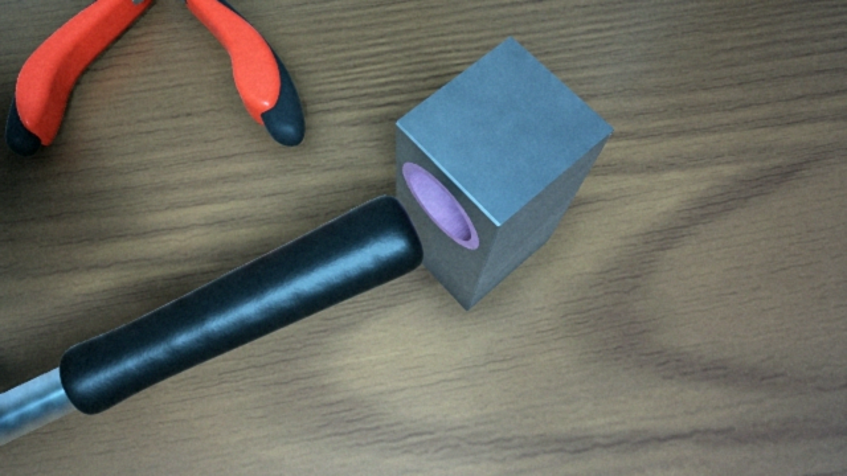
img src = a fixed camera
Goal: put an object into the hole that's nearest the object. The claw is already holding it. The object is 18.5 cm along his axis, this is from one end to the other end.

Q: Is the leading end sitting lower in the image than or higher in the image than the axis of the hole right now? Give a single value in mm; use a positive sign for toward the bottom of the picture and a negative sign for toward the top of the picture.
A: 0

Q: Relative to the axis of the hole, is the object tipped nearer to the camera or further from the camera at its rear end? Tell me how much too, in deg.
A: 12° further

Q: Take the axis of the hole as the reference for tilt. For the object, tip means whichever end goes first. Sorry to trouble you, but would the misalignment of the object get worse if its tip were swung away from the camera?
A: No

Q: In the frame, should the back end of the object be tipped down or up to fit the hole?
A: down

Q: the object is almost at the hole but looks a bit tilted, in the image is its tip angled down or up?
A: its tip is angled down.

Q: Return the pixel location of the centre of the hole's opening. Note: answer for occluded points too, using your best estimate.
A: (439, 206)

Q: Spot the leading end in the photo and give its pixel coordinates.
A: (413, 225)

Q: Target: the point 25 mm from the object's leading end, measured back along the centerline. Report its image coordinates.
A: (315, 271)

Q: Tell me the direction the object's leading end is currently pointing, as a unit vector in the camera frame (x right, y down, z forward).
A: [0.90, -0.42, 0.06]

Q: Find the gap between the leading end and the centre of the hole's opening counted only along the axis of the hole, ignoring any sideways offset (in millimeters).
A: 8

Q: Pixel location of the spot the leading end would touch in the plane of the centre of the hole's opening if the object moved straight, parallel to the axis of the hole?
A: (438, 205)
